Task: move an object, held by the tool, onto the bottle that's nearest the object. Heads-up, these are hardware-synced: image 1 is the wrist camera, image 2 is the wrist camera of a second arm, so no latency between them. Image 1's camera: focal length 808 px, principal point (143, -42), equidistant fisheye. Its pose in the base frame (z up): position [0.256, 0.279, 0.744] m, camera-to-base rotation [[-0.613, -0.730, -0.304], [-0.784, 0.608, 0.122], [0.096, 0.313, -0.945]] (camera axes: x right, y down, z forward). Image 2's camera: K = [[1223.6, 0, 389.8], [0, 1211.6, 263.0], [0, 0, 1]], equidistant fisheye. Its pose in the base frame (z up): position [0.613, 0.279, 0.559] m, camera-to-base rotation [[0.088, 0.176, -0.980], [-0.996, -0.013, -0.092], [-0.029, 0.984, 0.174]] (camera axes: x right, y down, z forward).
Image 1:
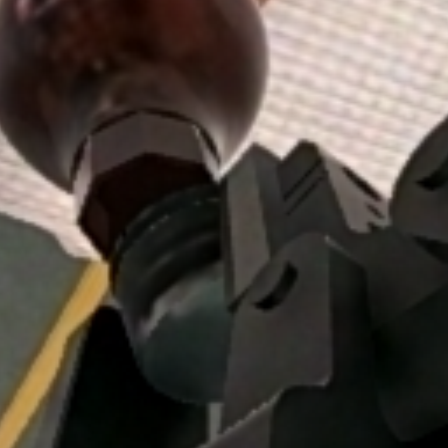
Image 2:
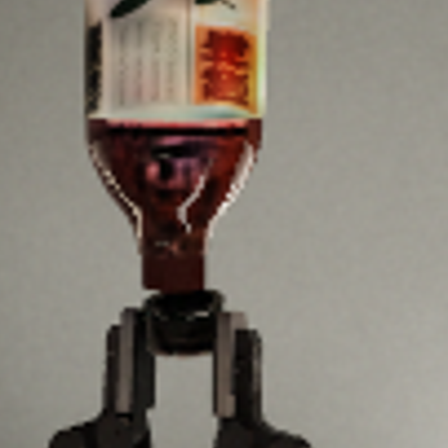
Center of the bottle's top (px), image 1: (154, 215)
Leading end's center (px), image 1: (205, 259)
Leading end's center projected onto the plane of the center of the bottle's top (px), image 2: (183, 282)
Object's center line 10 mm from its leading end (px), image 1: (225, 304)
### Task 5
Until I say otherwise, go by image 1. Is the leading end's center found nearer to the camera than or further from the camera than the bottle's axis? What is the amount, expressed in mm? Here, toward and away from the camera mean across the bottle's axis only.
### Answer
5.2 mm further
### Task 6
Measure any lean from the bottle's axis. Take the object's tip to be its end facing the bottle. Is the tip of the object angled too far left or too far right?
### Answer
Too far left
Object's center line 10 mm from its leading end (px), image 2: (186, 326)
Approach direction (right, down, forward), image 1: [-0.10, -0.31, 0.94]
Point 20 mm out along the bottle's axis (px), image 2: (173, 340)
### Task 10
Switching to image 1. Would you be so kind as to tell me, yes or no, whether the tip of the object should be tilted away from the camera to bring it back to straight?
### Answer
Yes
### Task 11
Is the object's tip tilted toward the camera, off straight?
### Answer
Yes.
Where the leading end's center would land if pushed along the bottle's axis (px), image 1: (198, 233)
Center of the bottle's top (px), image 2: (173, 286)
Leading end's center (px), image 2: (183, 300)
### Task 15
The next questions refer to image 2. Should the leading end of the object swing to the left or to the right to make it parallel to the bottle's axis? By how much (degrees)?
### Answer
5.0° right
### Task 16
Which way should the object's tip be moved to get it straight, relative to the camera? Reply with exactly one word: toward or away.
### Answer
away
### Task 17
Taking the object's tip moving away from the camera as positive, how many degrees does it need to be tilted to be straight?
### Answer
6.5°
